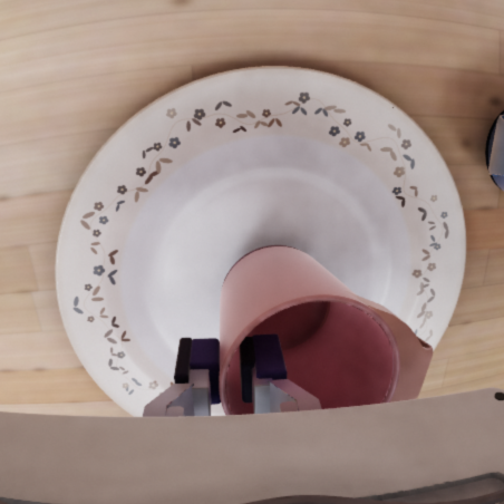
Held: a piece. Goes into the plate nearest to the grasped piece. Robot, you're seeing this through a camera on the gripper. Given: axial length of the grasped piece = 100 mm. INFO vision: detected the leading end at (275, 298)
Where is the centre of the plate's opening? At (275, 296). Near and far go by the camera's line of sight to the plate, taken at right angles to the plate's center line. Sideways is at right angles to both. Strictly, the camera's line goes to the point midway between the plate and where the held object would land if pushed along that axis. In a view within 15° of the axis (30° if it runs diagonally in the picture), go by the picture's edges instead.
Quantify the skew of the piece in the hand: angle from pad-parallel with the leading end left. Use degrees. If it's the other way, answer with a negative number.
2.6
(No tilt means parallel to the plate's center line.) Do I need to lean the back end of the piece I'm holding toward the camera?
No.
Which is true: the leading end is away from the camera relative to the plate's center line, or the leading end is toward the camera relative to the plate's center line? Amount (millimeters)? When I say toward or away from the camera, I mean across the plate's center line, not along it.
2.9 mm toward
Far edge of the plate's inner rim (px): (327, 431)
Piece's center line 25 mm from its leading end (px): (282, 313)
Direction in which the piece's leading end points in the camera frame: [-0.08, -0.28, 0.96]
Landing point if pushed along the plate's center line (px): (273, 293)
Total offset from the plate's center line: 3.0 mm
